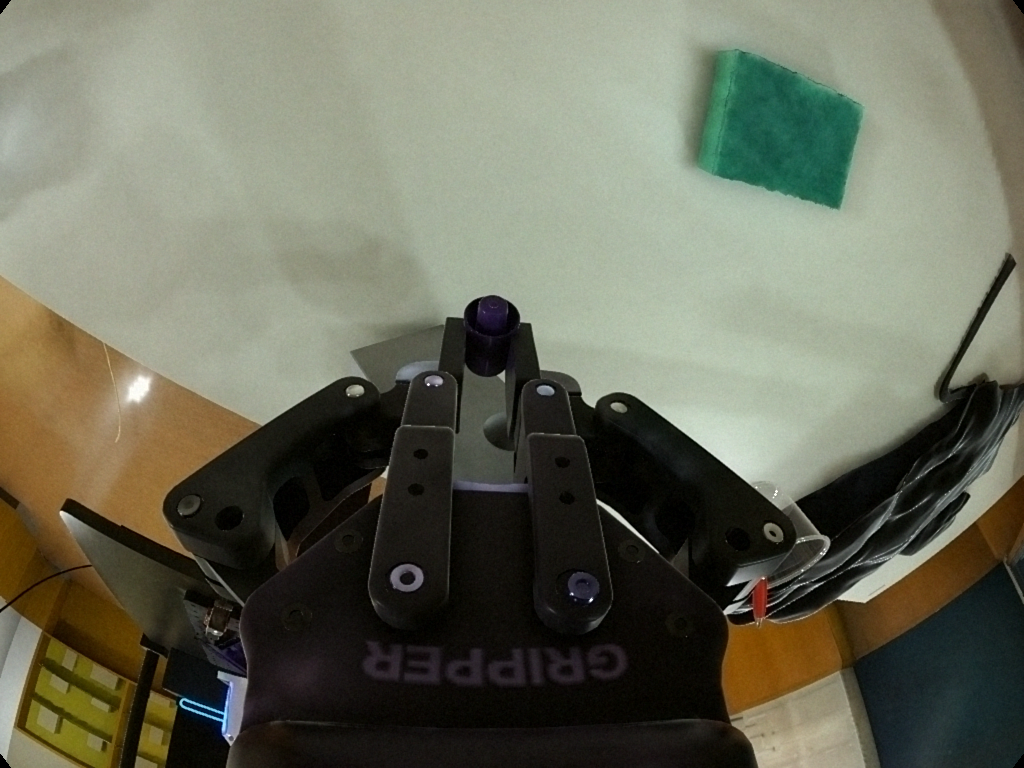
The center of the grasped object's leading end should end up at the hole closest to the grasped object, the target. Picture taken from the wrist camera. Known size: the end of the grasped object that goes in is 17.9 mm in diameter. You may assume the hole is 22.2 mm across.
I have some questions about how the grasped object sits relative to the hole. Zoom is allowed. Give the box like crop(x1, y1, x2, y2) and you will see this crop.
crop(350, 200, 620, 470)
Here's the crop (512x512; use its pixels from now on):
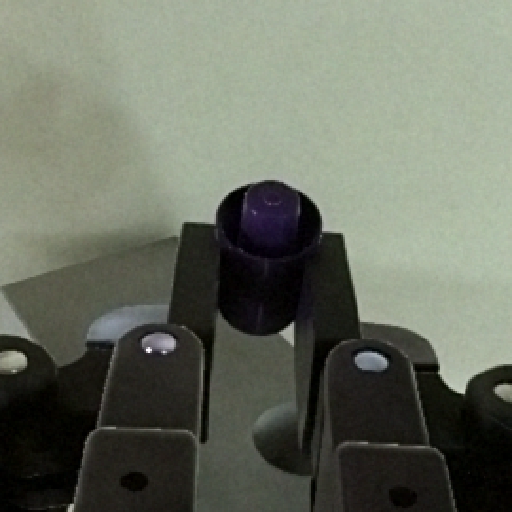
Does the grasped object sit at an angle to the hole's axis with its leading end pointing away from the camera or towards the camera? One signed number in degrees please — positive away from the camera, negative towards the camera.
17
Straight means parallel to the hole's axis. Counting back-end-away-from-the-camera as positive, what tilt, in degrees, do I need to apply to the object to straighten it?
17 degrees
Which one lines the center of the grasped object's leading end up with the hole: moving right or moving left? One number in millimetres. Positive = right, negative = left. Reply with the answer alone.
13.1
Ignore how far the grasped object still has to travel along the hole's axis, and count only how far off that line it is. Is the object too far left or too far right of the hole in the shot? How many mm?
Left, 13.1 mm
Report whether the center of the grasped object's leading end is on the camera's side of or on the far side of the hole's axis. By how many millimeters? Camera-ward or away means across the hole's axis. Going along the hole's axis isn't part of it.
3.6 mm to the far side
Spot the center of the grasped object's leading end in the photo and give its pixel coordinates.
[258, 302]
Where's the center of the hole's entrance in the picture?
[304, 437]
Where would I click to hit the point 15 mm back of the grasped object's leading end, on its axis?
[265, 252]
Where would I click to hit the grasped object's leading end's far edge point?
[264, 269]
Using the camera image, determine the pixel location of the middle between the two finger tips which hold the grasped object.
[261, 280]
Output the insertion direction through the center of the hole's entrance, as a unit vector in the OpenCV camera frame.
[-0.13, 0.77, 0.63]
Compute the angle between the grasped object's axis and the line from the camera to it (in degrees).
37
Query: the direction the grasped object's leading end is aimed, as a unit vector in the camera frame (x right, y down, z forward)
[-0.13, 0.55, 0.83]
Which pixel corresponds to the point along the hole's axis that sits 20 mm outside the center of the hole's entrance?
[317, 367]
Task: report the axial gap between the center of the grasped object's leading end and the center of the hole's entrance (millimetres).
31.1
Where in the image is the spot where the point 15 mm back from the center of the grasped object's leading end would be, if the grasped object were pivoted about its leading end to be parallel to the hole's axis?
[266, 236]
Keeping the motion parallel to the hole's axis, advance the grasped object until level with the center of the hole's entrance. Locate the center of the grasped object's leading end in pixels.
[245, 417]
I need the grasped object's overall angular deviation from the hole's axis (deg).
17
